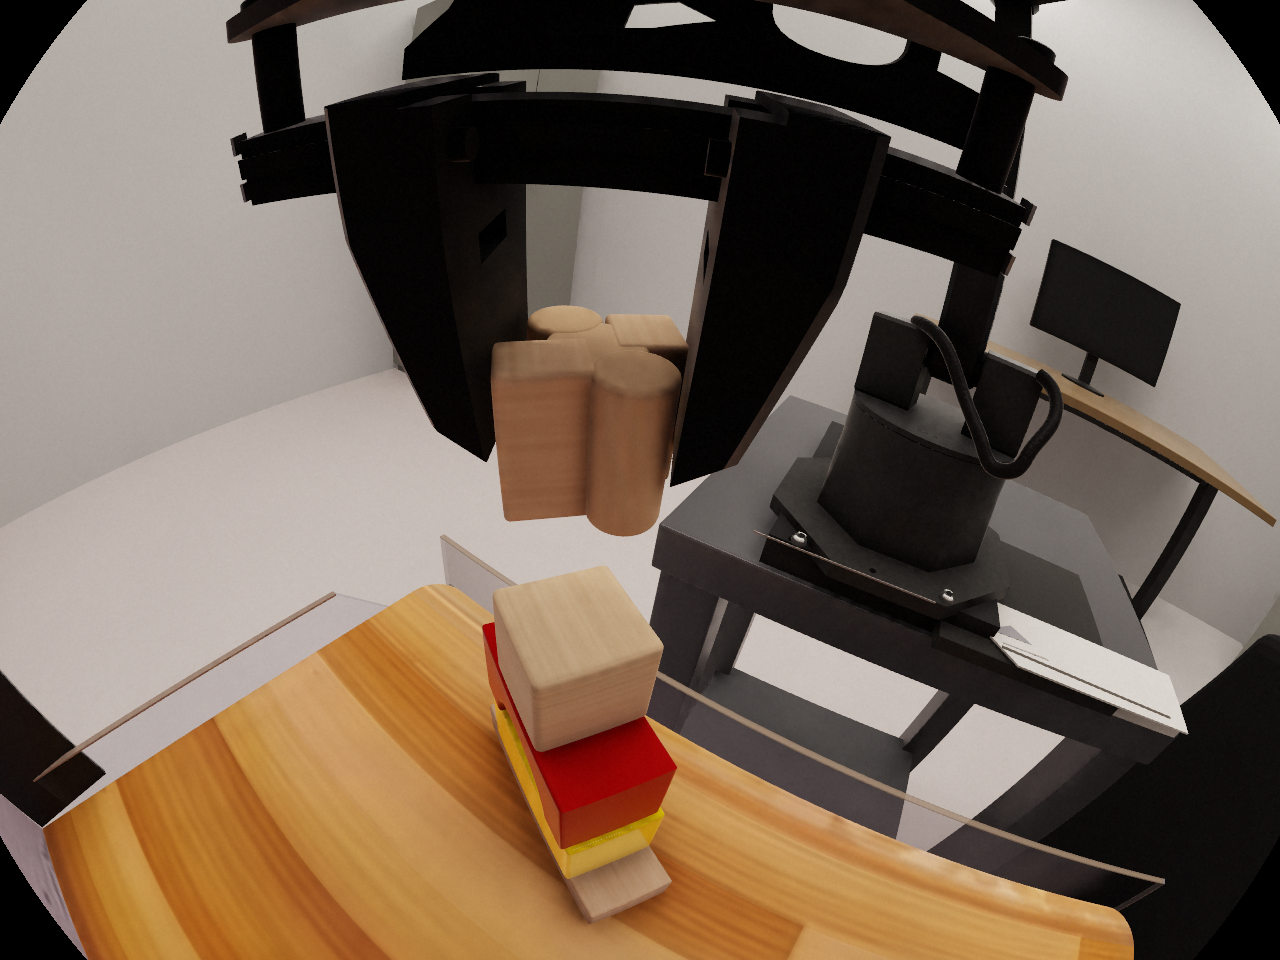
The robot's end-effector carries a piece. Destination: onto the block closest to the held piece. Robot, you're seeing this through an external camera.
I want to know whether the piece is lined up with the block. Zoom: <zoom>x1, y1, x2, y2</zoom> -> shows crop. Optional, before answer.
<zoom>260, 250, 820, 810</zoom>
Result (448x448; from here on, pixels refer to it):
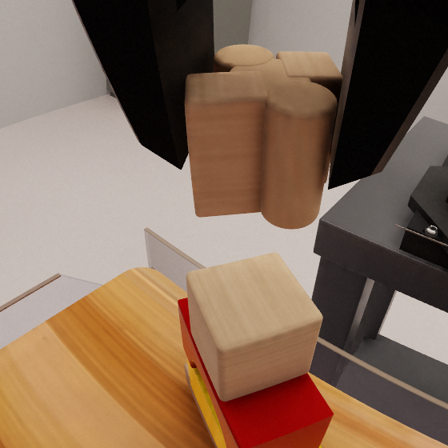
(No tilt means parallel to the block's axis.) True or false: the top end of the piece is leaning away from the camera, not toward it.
False
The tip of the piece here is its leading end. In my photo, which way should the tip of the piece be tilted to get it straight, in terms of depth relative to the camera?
Toward the camera
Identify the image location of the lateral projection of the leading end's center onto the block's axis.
x=261, y=182
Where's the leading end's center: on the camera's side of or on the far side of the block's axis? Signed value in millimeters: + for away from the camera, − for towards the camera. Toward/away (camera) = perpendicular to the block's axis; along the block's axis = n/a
0
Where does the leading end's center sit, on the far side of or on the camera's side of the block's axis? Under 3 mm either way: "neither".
neither
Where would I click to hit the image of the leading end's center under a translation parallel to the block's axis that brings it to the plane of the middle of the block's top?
x=252, y=292
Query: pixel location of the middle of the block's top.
x=252, y=292
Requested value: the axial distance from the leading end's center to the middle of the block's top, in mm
34
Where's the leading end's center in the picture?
x=261, y=181
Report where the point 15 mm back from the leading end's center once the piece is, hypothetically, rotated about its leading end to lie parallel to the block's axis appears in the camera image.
x=268, y=117
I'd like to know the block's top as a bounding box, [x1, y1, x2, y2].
[184, 249, 325, 348]
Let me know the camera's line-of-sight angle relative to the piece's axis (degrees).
49
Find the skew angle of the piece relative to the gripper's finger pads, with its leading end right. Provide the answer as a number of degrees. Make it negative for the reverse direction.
0
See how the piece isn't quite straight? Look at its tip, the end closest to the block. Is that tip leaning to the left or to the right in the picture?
Right
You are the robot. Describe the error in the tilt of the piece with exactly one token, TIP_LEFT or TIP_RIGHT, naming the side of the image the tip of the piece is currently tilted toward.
TIP_RIGHT
